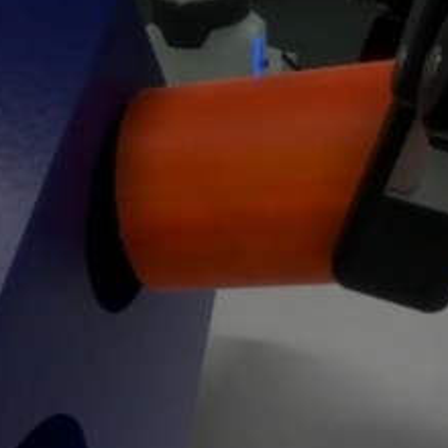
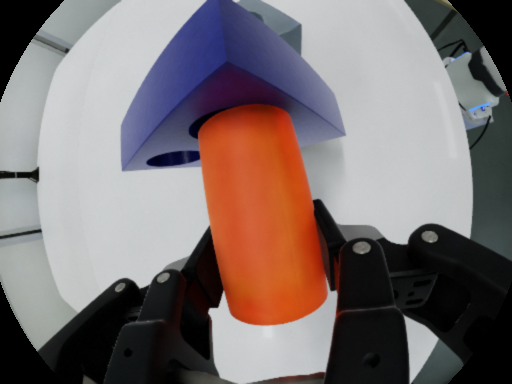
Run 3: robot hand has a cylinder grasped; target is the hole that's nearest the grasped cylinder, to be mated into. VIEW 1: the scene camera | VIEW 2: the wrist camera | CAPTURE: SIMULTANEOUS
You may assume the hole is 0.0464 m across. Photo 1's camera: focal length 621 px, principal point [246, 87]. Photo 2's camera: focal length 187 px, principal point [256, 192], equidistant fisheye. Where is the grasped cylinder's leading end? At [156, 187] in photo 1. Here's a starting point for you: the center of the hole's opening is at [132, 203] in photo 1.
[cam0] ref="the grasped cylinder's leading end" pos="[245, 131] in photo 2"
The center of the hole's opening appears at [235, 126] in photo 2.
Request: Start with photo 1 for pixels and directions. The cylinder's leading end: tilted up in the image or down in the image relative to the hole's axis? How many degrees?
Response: Down, 9°
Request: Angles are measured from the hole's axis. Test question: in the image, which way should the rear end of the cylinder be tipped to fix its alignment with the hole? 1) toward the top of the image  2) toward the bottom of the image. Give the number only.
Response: 2
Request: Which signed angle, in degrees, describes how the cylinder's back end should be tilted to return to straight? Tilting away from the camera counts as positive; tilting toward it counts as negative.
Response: +2°
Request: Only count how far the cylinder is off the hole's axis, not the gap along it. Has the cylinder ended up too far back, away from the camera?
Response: Yes
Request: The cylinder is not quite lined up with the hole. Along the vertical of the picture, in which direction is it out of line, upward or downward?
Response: Upward
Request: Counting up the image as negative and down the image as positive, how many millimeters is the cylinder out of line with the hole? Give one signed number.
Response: -3.9 mm
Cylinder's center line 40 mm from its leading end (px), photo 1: [331, 173]
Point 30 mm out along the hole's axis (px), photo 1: [264, 214]
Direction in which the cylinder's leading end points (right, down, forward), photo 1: [-0.97, 0.11, 0.20]
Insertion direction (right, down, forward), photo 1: [-0.98, -0.05, 0.20]
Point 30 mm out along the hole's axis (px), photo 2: [244, 185]
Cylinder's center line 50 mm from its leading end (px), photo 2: [266, 236]
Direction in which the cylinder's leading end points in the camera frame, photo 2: [-0.19, -0.97, 0.14]
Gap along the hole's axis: 0.40 cm
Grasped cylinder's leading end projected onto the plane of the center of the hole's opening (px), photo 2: [244, 123]
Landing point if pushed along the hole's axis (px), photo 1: [139, 186]
